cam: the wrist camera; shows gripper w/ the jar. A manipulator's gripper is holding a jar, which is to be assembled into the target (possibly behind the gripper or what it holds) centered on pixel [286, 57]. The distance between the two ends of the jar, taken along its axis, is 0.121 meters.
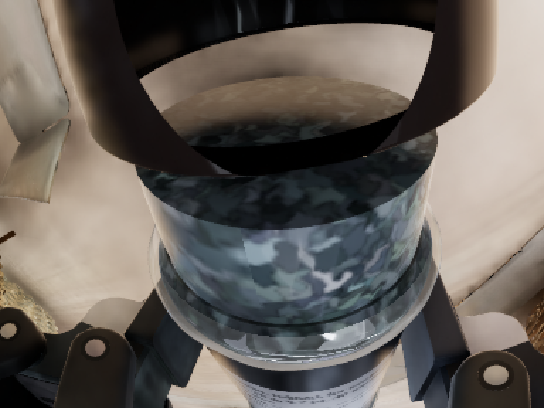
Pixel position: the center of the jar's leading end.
(283, 122)
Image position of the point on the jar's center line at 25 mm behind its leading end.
(294, 245)
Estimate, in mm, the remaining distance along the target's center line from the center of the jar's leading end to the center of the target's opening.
9.1 mm
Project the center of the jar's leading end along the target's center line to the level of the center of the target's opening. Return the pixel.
(272, 59)
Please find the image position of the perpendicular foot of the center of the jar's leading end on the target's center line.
(297, 121)
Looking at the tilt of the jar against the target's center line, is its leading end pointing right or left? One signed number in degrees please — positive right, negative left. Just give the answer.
6
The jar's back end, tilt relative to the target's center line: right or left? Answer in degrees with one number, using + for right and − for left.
-6
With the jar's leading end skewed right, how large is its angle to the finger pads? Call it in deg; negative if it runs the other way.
0
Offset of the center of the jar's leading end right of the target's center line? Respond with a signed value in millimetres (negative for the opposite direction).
-1.9
